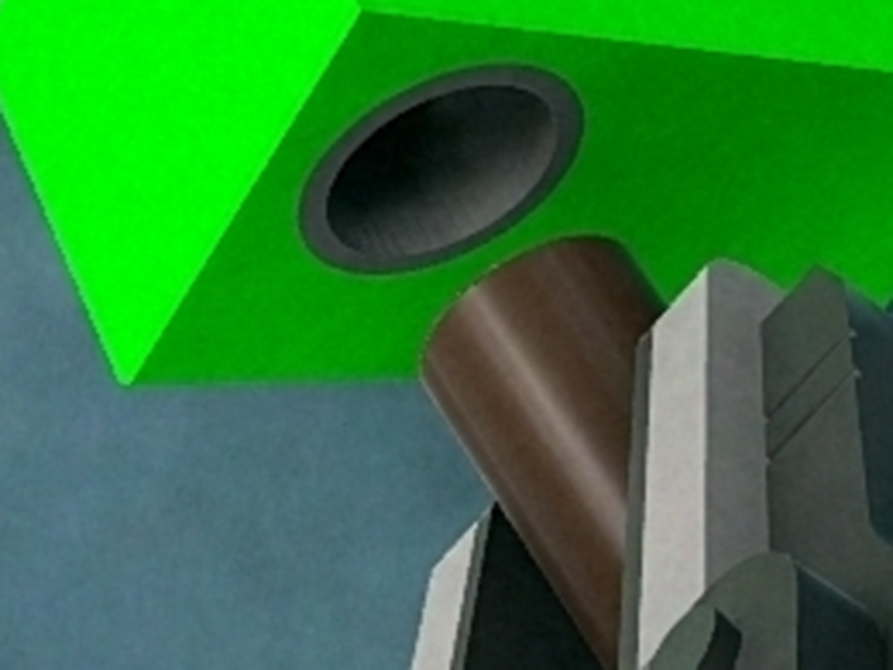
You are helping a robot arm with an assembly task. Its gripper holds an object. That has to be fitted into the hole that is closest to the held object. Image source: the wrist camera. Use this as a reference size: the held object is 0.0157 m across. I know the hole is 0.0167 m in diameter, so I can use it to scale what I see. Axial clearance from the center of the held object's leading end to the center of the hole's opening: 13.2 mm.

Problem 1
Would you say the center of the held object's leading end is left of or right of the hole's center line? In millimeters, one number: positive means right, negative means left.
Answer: 0

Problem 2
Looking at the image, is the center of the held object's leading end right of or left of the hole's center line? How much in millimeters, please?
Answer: 0 mm

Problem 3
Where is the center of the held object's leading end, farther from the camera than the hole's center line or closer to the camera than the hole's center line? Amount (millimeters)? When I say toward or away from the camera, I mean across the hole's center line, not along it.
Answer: 1 mm closer

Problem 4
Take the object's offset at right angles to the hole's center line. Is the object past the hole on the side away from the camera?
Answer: No
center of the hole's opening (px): [443, 174]
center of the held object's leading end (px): [527, 318]
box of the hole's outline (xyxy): [326, 85, 558, 256]
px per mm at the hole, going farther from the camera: 8.4
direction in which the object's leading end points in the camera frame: [-0.50, -0.77, 0.40]
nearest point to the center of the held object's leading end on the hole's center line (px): [525, 327]
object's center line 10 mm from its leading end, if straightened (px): [594, 443]
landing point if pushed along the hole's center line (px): [445, 164]
